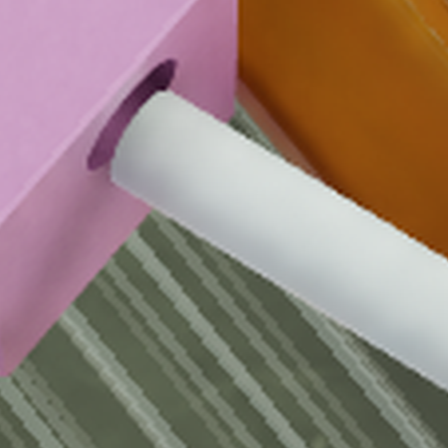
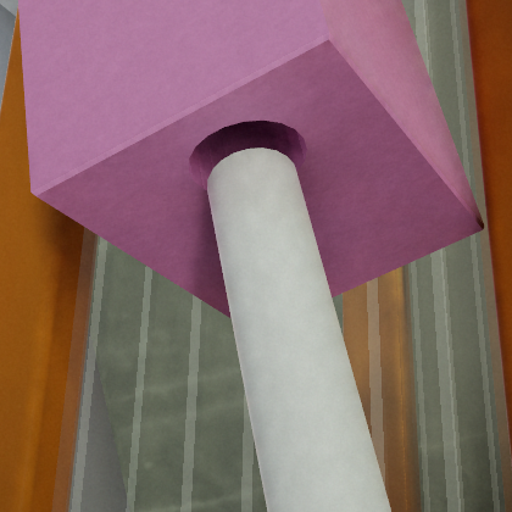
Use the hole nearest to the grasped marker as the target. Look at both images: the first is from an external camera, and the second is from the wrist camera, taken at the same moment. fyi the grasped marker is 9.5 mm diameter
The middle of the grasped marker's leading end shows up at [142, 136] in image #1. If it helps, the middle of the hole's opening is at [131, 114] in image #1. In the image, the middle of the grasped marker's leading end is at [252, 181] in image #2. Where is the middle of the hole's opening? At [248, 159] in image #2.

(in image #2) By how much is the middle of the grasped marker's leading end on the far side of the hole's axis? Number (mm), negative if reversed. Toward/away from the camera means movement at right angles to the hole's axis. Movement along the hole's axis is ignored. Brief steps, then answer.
Image #2: leading end at [252, 181], hole at [248, 159]
Image #1: leading end at [142, 136], hole at [131, 114]
Let g be the gap along the axis, d the offset away from image #2's camera, and s the offset to the right in image #2
s ≈ 0.0 mm
In image #2 it looks 2.3 mm out along the axis: 0.8 g + 0.6 d = 2.3
In image #1 it looks 1.0 mm across the axis (down is positive): 0.61 d - 0.79 s = 1.0
Solving: g = 1.6 mm, d = 1.6 mm
=> +1.6

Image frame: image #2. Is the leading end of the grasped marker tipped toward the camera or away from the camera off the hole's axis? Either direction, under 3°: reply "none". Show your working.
Leading end at [252, 181]
30 mm back along its center line: [309, 426]
If it were straight, that would be at [311, 450]
The difference has a component of 19.9 px toward the camera
At about 4.18 px/mm, that's 19.9 / 4.18 = 4.8 mm
Its rear end leans asin(4.8 / 30) = 9° that way, so its leading end points away from the camera
=> Away
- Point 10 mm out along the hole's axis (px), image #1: [219, 182]
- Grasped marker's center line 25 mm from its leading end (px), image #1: [374, 279]
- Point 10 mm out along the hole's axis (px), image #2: [265, 238]
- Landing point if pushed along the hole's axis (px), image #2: [249, 168]
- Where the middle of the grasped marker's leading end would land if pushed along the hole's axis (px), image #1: [127, 125]

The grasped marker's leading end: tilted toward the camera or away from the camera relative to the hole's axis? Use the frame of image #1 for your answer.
Away

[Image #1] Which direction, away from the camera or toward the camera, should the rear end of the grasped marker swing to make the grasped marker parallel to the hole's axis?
Away
